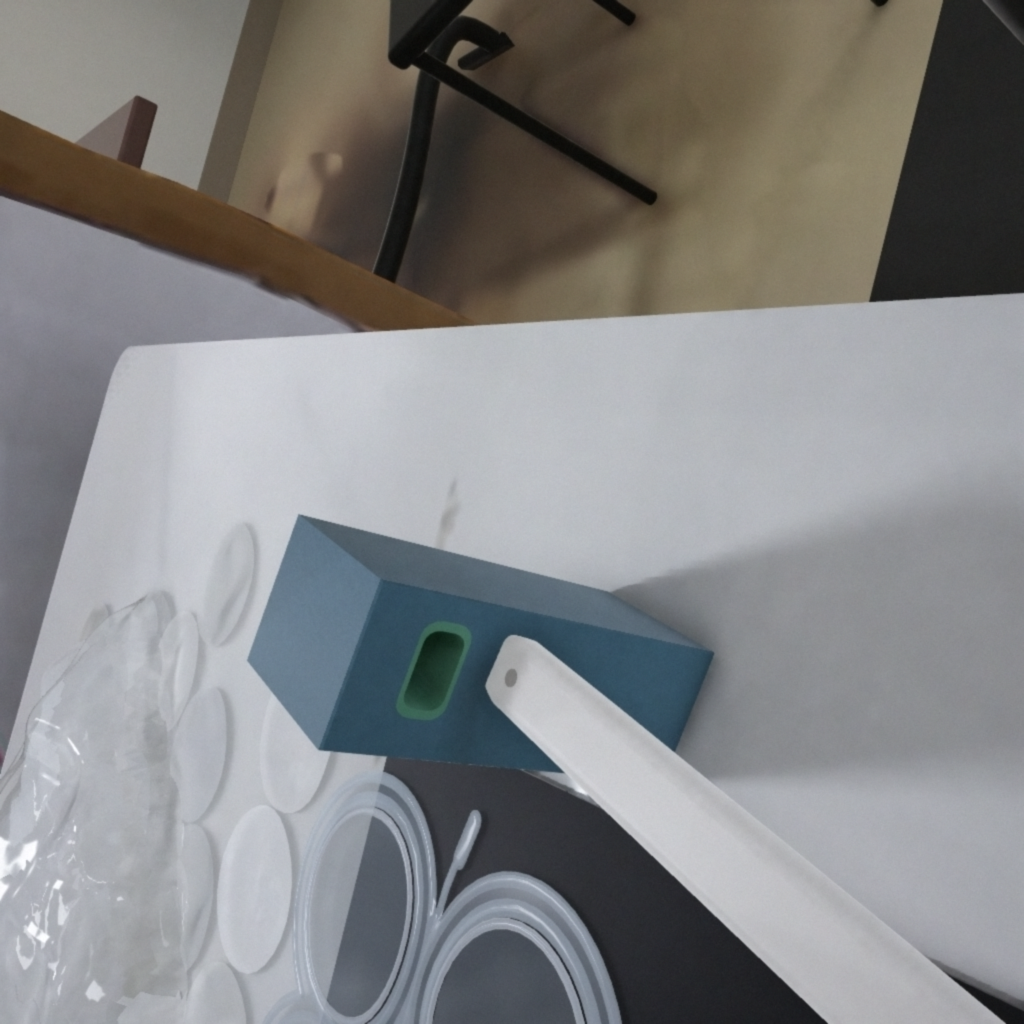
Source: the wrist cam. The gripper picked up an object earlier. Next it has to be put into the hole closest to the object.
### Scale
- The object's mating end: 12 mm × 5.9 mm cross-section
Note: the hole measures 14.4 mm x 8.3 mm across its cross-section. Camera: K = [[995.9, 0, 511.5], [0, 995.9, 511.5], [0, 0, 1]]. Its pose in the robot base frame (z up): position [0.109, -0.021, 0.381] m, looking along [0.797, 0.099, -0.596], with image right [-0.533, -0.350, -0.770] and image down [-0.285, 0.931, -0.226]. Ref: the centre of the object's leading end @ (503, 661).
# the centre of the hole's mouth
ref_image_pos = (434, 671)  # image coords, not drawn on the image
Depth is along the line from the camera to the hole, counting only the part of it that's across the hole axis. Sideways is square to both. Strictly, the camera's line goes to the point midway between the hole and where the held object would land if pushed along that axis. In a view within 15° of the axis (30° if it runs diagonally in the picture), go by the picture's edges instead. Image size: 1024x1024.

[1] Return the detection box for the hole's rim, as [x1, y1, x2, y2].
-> [403, 631, 464, 710]
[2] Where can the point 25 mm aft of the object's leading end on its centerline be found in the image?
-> (588, 736)
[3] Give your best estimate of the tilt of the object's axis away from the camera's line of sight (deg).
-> 41
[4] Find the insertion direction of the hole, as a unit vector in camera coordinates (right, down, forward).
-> [-0.53, -0.28, 0.80]
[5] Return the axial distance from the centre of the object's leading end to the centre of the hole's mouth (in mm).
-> 9.1
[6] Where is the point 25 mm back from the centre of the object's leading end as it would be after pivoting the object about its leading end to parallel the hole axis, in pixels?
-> (593, 731)
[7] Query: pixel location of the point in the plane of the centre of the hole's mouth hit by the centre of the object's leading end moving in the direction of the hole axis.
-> (475, 640)
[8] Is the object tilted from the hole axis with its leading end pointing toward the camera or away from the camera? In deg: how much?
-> 1° away
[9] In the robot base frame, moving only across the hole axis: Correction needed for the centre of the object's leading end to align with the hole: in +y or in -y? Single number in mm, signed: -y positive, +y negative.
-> -6.6
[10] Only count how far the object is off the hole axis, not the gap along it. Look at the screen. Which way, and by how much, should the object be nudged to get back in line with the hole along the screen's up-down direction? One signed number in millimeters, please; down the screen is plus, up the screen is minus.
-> +8.5 mm
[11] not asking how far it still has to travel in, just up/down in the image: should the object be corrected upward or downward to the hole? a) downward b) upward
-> a
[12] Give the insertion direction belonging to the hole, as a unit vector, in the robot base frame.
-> [1.00, 0.00, 0.00]
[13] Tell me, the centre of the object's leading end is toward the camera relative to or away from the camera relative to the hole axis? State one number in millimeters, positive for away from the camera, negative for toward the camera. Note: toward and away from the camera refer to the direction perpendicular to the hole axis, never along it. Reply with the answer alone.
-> 2.9
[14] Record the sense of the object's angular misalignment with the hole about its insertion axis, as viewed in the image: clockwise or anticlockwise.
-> clockwise
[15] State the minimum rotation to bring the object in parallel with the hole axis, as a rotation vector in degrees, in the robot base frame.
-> [0, -1, 2]
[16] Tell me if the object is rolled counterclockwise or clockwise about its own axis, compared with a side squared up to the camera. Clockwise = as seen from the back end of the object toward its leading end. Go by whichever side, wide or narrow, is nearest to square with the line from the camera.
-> Counterclockwise
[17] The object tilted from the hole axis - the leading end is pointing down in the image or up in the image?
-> Up
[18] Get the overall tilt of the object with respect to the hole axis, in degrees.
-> 2
